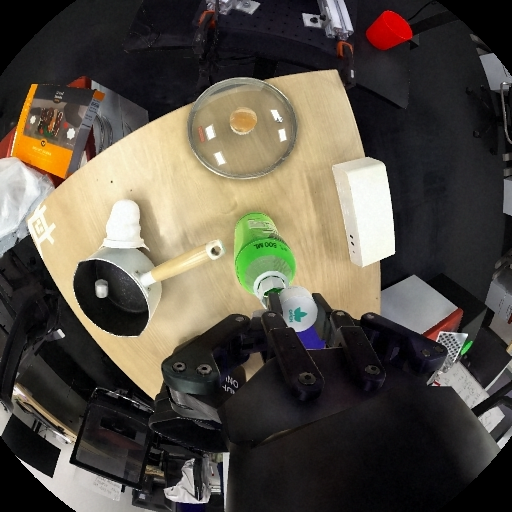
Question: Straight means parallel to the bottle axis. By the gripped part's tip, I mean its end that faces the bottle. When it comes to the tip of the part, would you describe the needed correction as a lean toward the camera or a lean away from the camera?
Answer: Toward

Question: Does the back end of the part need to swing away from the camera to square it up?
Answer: Yes

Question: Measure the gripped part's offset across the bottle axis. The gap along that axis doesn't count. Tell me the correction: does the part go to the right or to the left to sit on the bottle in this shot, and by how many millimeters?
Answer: To the left, 13.5 millimeters

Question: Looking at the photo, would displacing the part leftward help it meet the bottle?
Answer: Yes
